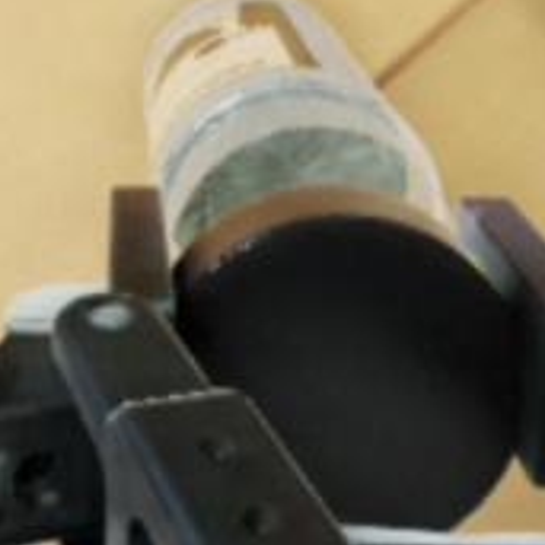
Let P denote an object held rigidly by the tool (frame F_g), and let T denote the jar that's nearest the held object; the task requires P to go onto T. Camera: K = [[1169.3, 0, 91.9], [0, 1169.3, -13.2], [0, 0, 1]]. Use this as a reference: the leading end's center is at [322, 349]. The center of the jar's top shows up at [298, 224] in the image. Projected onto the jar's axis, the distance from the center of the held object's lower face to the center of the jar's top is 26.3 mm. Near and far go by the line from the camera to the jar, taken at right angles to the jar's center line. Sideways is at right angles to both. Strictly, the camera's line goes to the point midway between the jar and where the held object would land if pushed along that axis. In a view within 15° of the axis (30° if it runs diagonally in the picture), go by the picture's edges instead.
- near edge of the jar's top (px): [250, 91]
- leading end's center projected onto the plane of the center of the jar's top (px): [293, 262]
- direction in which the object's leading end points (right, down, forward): [0.03, -0.15, 0.99]
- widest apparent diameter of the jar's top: 293 px
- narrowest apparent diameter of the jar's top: 272 px
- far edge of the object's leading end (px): [377, 500]

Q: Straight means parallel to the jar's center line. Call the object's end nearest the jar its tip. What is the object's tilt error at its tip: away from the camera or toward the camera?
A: The tip is off by 2° away from the camera.

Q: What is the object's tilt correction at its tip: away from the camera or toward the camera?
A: The tip needs 2° toward the camera.
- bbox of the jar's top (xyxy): [151, 83, 444, 359]
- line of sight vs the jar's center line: 24°
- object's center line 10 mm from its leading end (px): [336, 387]

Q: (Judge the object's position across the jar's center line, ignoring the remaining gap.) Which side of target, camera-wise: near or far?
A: Far.
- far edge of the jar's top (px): [343, 352]
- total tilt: 2°
